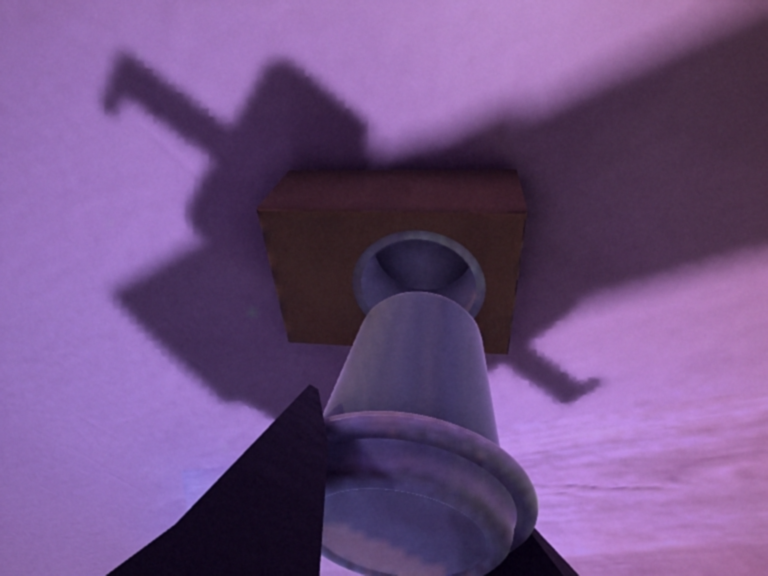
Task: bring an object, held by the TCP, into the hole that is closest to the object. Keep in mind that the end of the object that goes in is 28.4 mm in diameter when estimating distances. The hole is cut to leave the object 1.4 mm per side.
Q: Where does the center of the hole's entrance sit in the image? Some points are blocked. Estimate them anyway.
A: (417, 289)
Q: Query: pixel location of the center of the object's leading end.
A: (420, 335)
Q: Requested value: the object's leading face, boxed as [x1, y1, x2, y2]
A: [363, 288, 480, 375]
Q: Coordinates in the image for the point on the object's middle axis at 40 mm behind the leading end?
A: (396, 527)
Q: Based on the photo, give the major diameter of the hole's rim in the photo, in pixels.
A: 115 px
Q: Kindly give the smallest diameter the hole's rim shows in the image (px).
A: 93 px
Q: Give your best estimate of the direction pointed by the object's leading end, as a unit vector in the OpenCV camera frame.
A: [0.15, -0.59, 0.80]
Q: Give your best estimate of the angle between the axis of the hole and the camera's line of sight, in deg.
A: 36°
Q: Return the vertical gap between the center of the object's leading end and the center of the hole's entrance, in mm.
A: 28 mm
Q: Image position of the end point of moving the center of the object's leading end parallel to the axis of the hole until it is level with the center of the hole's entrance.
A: (429, 263)
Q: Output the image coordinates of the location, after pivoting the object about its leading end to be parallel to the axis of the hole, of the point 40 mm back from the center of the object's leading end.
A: (398, 525)
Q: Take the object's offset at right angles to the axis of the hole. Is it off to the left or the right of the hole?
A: right
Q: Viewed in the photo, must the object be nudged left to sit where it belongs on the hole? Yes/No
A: Yes
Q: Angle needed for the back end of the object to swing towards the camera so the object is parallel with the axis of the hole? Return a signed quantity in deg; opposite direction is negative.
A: +1
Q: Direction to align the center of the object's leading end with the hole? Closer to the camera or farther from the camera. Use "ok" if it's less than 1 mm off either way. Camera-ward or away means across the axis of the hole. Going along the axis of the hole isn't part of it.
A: Farther
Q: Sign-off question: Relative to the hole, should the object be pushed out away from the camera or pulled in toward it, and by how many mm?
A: Out away from the camera, 9 mm
